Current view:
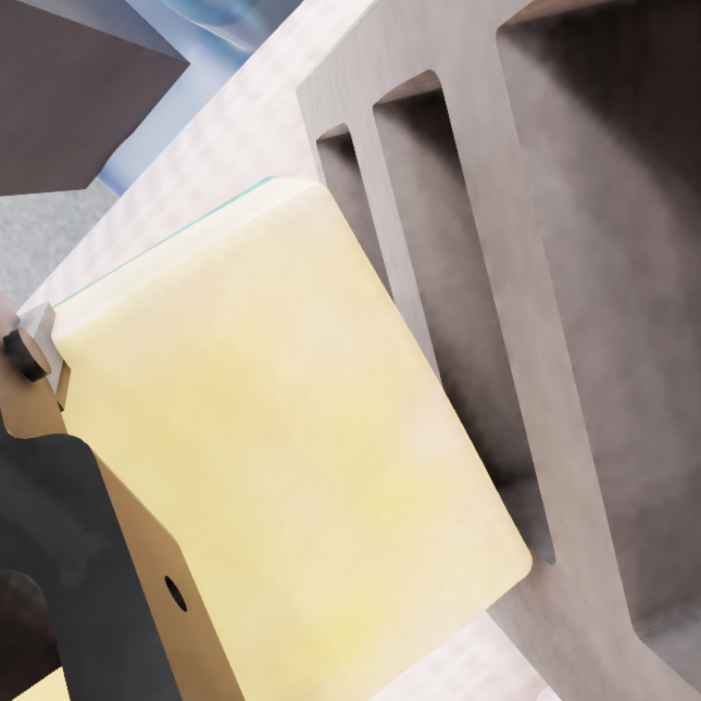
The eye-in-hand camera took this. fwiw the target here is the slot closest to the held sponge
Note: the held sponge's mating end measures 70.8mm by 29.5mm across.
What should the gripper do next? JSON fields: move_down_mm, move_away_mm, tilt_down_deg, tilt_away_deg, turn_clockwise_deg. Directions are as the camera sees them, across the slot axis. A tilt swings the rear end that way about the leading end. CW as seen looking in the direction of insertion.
{"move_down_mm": -4.8, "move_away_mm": 0.4, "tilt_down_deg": -16, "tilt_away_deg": -1, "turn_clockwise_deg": -6}
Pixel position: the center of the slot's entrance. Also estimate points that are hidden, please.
(456, 316)
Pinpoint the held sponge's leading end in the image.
(407, 364)
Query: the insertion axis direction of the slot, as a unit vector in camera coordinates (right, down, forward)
[0.94, -0.28, 0.19]
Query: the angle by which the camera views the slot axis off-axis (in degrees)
71
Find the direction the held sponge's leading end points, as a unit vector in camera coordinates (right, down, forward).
[0.82, -0.53, 0.20]
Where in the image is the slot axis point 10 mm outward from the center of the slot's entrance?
(399, 334)
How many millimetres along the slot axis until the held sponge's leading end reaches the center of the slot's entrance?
10.4 mm
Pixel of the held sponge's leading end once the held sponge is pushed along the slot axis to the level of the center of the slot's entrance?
(466, 344)
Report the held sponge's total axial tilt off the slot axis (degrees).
16
